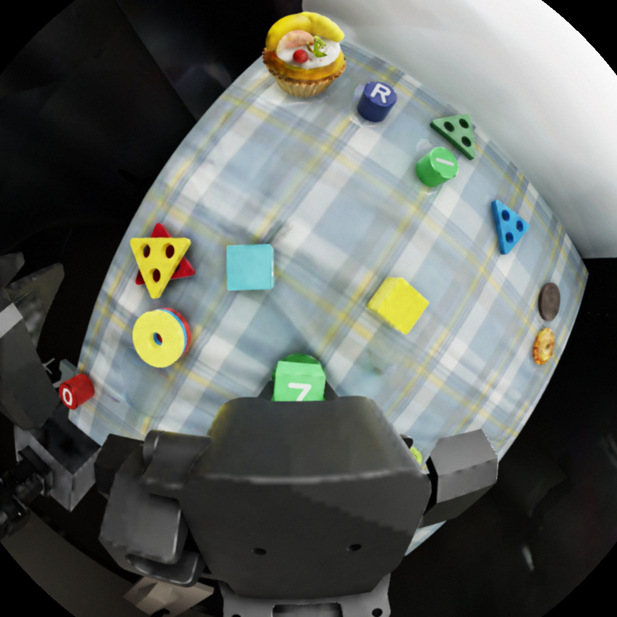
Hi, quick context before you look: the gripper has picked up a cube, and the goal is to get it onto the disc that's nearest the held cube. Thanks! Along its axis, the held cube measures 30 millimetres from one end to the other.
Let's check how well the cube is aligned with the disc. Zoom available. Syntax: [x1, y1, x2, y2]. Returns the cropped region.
[240, 300, 370, 430]
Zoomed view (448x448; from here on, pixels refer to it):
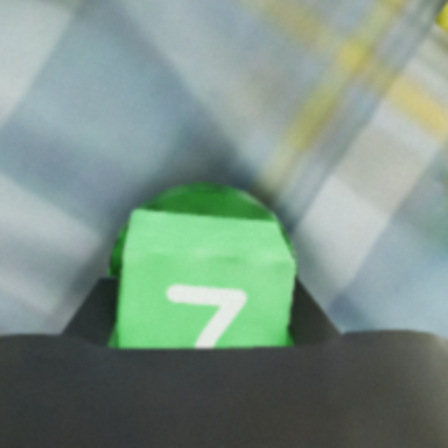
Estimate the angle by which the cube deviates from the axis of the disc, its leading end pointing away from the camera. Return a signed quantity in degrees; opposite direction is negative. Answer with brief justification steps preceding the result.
Leading end at [198, 284]
30 mm back along its center line: [202, 337]
If it were straight, that would be at [203, 349]
The difference has a component of 11.8 px nearer to the camera
At about 4.99 px/mm, that's 11.8 / 4.99 = 2.4 mm
Its rear end leans asin(2.4 / 30) = 5° that way, so its leading end points further from the camera
Answer: 5
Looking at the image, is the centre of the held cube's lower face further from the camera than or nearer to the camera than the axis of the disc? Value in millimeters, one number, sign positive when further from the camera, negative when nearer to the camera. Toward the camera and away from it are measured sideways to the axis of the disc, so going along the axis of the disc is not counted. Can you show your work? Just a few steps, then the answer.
Leading end at [198, 284], disc at [203, 282]
Gap along the axis ≈ 19.9 mm
Pushed straight on, it lands at [196, 250]
Its miss has a component of 32.8 px nearer to the camera
Scale that way ≈ 4.02 px/mm
Offset = 32.8 / 4.02 = 8.2 mm
Answer: -8.2
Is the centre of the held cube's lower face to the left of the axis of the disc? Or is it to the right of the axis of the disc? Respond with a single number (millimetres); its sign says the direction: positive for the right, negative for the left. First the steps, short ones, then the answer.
Leading end at [198, 284], disc at [203, 282]
Gap along the axis ≈ 19.9 mm
Pushed straight on, it lands at [196, 250]
Its miss has a component of 5.1 px to the left
Scale that way ≈ 4.37 px/mm
Offset = 5.1 / 4.37 = 1.2 mm
Answer: -1.2
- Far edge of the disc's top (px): [210, 366]
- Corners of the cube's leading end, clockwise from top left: [131, 208], [278, 220], [262, 355], [120, 343]
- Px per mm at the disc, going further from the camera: 4.0
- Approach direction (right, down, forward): [-0.07, -0.12, 0.99]
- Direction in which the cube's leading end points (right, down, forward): [-0.06, -0.04, 1.00]
